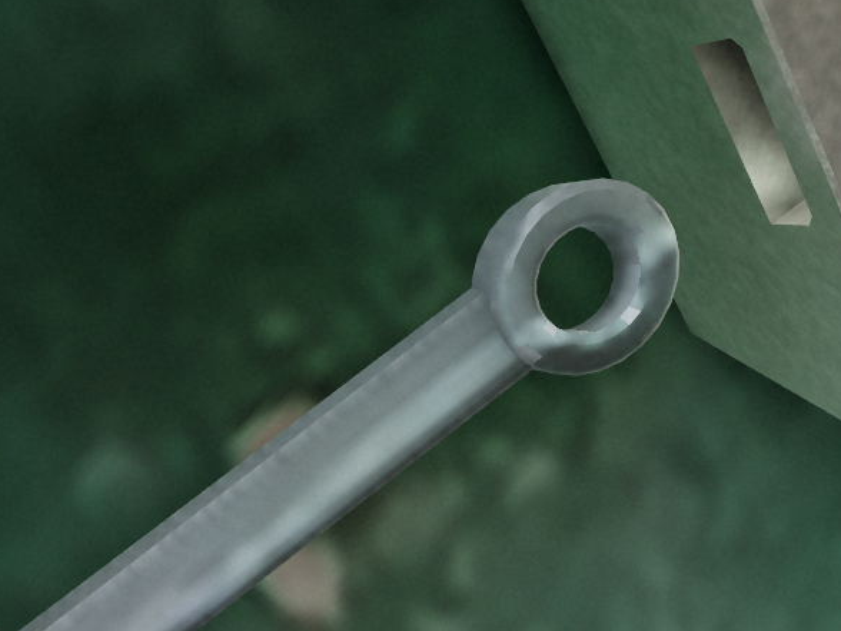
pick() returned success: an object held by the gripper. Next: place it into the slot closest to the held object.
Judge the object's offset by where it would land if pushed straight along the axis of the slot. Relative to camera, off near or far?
Far

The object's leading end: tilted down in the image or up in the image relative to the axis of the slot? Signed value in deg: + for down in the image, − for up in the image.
-1

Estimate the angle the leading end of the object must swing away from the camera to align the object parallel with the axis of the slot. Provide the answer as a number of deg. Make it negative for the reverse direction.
+1
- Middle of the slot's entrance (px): [756, 138]
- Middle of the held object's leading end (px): [658, 217]
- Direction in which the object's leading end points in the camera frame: [0.80, -0.60, 0.02]
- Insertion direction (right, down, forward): [0.81, -0.59, 0.05]
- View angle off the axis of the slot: 67 deg

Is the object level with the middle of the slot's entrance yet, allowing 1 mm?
No
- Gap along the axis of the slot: 9.2 mm
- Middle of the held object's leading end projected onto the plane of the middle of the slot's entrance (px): [738, 158]
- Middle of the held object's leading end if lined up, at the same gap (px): [671, 200]
